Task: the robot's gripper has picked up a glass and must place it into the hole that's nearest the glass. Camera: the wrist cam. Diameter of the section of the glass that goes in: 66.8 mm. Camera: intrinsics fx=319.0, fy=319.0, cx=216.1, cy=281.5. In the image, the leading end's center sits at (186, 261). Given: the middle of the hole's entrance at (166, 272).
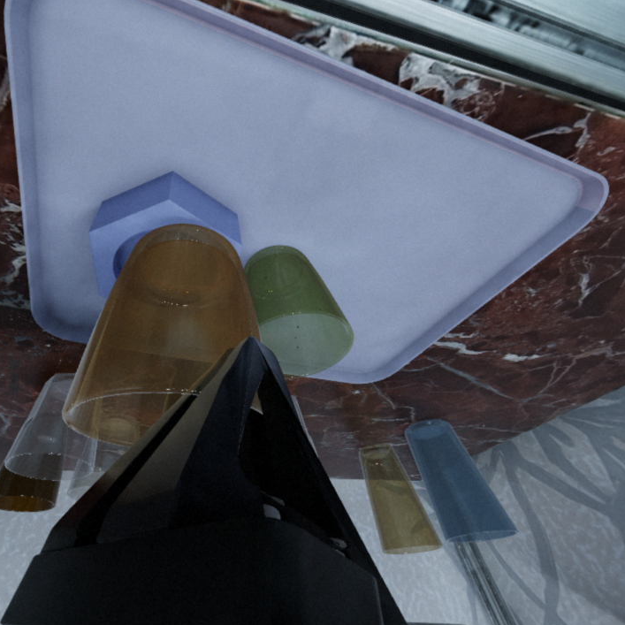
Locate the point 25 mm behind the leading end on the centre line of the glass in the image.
(183, 295)

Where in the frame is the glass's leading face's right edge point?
(236, 266)

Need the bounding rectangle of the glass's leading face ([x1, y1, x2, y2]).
[135, 222, 237, 292]

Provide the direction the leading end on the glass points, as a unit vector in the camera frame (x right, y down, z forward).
[0.01, -0.77, 0.64]

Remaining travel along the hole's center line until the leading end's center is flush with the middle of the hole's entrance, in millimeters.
15 mm

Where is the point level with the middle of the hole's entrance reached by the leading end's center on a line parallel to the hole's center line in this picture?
(187, 245)

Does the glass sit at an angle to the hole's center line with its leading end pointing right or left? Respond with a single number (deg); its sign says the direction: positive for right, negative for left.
1.4

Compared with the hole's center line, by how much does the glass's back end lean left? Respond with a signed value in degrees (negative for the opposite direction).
1.4

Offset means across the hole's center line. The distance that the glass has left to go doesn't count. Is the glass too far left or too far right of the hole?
right

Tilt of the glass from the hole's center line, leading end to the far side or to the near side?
near side

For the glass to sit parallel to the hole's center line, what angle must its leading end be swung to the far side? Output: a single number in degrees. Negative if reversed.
7.5

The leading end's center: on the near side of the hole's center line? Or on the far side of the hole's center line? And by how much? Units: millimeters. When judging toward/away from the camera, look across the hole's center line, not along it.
24 mm to the near side

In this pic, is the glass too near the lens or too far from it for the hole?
Too near
